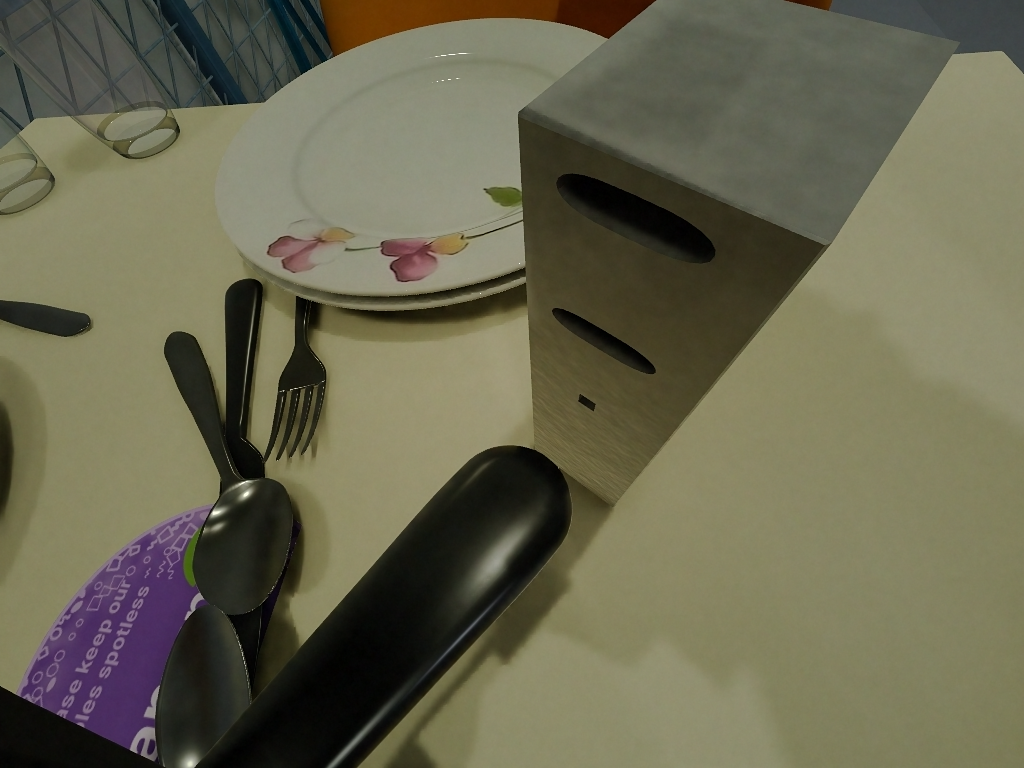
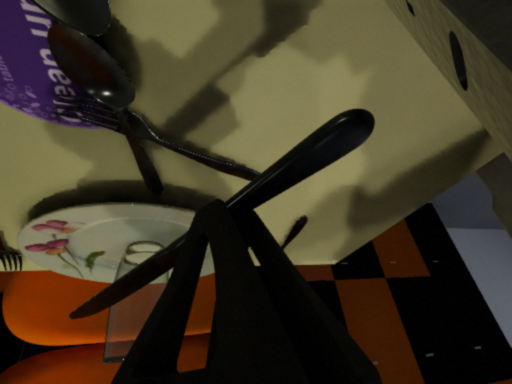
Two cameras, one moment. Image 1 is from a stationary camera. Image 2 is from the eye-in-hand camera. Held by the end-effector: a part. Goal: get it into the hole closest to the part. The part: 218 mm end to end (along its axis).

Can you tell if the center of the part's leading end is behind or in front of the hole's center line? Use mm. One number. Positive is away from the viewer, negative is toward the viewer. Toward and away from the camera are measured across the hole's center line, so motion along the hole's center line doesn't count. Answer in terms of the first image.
+2.9
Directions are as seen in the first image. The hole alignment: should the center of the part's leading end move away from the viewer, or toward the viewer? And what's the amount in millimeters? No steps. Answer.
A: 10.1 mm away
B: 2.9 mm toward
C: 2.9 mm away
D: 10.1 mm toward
B
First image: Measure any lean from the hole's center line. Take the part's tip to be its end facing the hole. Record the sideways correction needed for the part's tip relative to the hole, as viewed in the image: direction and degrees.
Left, 3°
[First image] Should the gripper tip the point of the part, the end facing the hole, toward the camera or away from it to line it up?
Toward the camera
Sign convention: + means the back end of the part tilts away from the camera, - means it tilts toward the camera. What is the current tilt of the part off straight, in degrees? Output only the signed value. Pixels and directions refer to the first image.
-6
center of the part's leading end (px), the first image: (548, 458)
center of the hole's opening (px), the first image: (601, 340)
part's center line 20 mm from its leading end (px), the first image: (471, 547)
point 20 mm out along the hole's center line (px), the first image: (538, 416)
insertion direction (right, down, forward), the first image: [0.63, -0.71, 0.32]
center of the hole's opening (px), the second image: (459, 63)
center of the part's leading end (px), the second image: (372, 115)
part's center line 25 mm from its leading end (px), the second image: (311, 157)
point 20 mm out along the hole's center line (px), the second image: (384, 108)
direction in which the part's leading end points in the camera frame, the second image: [0.74, -0.52, -0.43]
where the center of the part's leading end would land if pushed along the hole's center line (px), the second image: (453, 67)
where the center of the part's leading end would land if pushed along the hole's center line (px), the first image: (621, 365)
